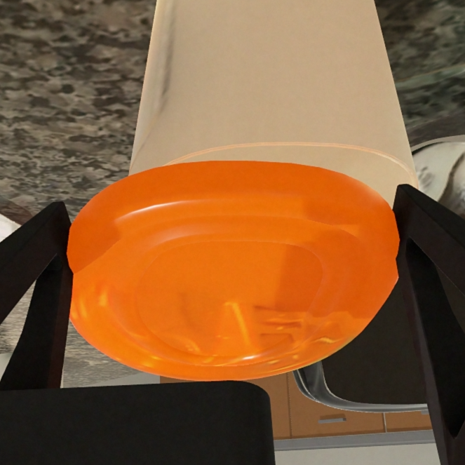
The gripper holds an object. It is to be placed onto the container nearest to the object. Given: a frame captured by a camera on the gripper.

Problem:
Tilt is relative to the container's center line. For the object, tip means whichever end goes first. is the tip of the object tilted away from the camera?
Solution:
yes
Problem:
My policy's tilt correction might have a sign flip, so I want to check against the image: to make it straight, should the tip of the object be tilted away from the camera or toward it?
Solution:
The tip should be tilted toward the camera.
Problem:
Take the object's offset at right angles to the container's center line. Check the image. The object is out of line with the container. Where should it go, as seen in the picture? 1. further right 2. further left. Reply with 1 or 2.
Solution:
1
